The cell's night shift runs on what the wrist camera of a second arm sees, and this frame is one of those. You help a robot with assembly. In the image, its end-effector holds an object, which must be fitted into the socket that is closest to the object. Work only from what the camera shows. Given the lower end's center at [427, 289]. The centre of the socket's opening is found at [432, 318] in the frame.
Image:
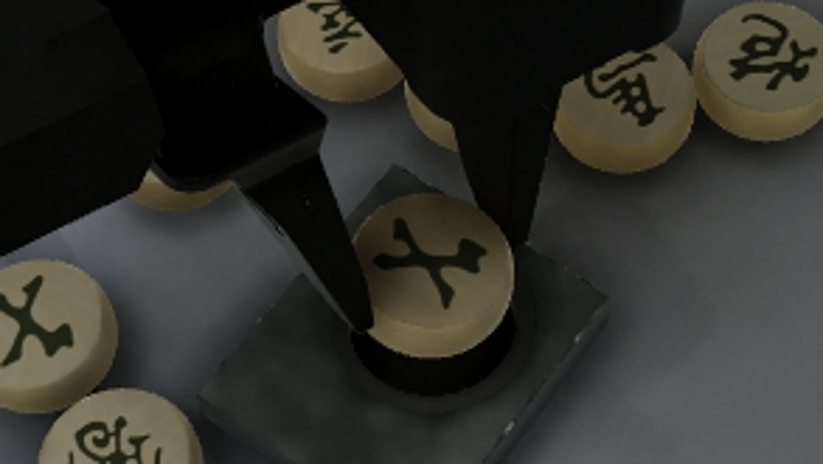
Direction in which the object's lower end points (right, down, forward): [-0.06, 0.51, 0.86]
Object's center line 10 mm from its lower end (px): [430, 267]
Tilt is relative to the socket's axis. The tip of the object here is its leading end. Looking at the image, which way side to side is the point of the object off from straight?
Left
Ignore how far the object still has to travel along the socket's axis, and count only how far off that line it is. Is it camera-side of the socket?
Yes.
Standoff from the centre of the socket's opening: 17.9 mm
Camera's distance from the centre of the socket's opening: 38.8 cm
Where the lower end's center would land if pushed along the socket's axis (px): [431, 325]
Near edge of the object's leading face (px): [435, 361]
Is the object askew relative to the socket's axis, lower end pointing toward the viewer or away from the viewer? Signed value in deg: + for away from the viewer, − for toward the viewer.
-1
